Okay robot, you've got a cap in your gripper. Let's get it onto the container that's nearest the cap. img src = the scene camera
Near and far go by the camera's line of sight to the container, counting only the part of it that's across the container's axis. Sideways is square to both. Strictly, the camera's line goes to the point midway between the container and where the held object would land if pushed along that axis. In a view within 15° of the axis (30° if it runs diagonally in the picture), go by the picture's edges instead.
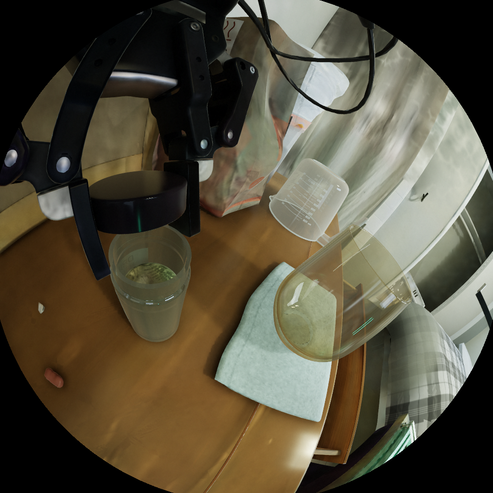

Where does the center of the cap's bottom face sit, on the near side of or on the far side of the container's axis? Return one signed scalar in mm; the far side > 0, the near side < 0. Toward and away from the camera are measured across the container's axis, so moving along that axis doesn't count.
+13

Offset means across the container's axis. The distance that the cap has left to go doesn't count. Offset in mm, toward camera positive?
-13 mm

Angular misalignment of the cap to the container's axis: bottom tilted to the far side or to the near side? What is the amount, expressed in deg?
14° to the near side

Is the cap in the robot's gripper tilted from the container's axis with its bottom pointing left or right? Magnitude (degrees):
6° right
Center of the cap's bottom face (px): [137, 207]
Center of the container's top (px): [149, 250]
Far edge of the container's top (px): [148, 221]
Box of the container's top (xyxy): [108, 221, 191, 289]
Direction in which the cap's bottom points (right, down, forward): [-0.19, 0.82, 0.55]
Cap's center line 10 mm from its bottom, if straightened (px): [138, 187]
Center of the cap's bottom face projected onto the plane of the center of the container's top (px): [137, 230]
